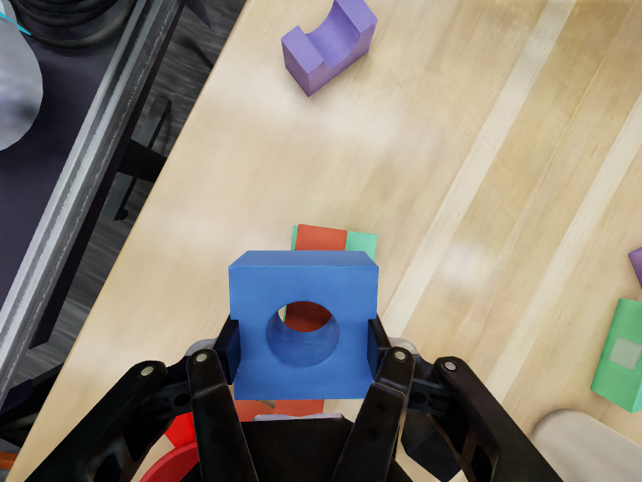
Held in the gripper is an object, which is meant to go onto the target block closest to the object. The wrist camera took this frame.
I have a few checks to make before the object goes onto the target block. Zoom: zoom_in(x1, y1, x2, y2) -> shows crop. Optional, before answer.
zoom_in(40, 82, 440, 482)
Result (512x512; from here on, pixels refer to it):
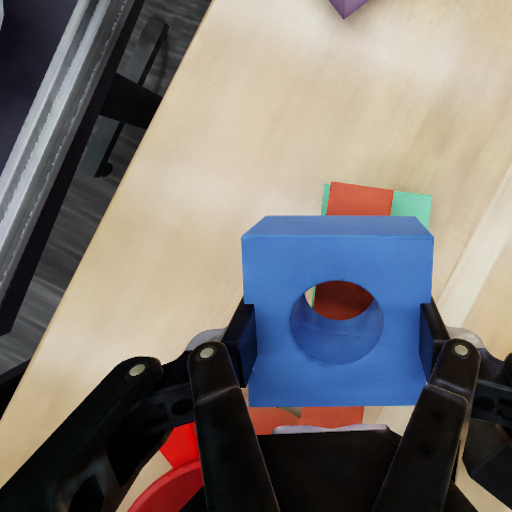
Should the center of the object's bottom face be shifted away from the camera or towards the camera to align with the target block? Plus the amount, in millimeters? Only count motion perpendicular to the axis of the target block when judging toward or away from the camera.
21.7 mm away
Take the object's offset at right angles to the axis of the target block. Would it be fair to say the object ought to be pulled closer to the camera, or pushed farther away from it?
pushed
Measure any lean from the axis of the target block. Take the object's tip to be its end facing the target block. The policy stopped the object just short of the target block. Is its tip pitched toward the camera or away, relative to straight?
Its tip is pitched toward the camera.
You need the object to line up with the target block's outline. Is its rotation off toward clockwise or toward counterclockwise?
It's off toward counterclockwise.
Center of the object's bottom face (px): (340, 286)
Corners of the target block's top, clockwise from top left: (328, 181), (394, 189), (360, 442), (296, 436)
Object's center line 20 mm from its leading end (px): (339, 305)
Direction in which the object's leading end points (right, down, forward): [-0.03, -0.17, 0.98]
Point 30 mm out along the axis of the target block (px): (344, 336)
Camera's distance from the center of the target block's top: 20.5 cm
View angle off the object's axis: 24.0°
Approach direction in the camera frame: [-0.04, -0.04, 1.00]
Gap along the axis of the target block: 19.8 mm
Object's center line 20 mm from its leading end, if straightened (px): (340, 299)
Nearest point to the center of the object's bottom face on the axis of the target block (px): (344, 328)
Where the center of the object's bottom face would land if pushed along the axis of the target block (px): (341, 276)
